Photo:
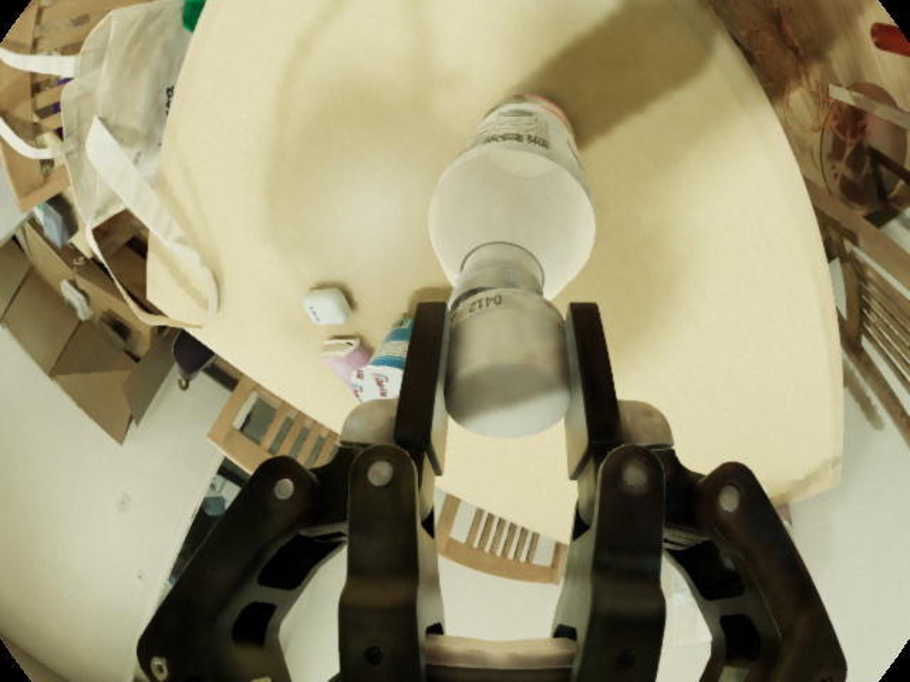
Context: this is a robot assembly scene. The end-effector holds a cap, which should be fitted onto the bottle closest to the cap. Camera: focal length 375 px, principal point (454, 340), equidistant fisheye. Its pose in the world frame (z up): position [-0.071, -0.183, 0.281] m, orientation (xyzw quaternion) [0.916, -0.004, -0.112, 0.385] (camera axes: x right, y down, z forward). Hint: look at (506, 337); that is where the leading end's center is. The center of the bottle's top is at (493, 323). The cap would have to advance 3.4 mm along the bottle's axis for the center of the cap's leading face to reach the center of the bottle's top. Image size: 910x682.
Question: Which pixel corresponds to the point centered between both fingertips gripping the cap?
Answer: (507, 326)

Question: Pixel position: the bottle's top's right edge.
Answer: (538, 331)

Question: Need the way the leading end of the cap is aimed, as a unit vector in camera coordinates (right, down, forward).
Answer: [0.09, -0.68, 0.73]

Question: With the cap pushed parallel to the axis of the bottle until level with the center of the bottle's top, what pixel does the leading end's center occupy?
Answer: (508, 328)

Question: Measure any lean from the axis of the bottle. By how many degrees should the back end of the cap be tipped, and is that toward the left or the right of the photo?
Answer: 6°, toward the left.

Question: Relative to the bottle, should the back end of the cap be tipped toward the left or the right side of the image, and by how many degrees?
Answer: Toward the left side, 6 degrees

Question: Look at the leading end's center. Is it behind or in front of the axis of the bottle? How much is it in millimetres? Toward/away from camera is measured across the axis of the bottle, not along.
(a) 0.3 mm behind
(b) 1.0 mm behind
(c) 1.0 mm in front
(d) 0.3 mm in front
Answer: b

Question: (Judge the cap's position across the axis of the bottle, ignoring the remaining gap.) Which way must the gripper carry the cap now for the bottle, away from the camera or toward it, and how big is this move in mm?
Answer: Toward the camera, 1.0 mm.

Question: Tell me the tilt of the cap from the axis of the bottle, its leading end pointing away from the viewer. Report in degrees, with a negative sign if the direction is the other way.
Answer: +4

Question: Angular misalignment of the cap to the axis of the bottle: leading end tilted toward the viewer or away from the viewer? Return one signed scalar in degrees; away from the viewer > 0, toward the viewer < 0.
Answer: +4

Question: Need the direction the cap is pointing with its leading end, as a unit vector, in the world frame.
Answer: [-0.12, -0.05, -0.99]

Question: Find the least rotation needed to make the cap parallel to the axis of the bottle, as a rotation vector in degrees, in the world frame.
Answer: [3, -7, 0]

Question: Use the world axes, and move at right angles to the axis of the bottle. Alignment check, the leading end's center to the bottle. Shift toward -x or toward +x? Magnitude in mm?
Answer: 4.0 mm -x
